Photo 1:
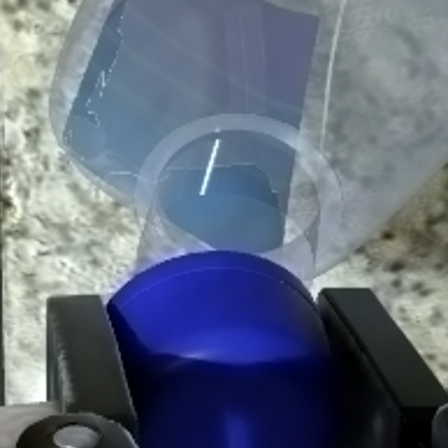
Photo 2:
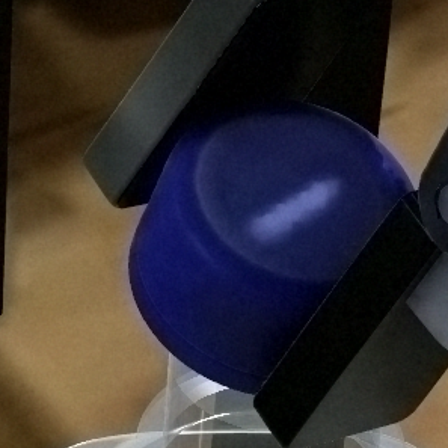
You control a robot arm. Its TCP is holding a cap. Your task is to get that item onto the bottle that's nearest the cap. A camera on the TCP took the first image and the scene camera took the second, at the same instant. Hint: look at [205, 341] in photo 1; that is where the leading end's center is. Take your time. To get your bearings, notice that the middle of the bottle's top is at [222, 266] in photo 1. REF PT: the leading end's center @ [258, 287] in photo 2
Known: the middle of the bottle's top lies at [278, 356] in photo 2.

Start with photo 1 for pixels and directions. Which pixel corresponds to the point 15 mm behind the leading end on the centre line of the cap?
[223, 417]
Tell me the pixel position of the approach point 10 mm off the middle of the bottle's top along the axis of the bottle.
[214, 312]
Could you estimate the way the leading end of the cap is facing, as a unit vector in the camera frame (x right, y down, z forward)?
[-0.04, -0.59, 0.80]
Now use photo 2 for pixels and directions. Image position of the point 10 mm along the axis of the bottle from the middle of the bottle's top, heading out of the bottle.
[284, 294]
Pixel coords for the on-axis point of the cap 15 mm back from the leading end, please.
[293, 211]
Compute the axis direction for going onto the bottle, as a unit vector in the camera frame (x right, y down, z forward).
[0.01, 0.71, 0.71]
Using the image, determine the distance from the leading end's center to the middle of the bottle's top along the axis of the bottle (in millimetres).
12.2 mm
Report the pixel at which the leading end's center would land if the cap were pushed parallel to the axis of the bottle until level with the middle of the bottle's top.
[251, 363]
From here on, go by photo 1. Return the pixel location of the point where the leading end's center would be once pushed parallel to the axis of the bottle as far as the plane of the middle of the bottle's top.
[215, 284]
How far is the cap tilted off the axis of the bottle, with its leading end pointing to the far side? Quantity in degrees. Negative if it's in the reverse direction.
4
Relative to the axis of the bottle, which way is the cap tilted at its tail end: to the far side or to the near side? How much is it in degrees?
Near side, 4°
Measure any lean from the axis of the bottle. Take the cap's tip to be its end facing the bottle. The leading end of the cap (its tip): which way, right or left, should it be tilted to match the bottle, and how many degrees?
Right, 15°
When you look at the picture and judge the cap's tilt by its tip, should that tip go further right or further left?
The tip should go further right.
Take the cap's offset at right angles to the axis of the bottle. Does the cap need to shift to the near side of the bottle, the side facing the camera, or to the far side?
near
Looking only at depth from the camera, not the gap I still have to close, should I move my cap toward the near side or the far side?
Toward the near side.
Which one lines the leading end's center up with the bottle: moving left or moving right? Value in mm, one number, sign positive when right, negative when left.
0.5
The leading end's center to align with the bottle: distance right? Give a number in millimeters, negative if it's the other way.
0.5
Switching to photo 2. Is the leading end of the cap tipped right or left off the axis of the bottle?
Left
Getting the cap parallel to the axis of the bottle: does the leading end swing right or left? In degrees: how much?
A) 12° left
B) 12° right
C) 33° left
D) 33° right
B
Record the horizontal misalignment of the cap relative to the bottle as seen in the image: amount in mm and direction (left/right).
3.0 mm left
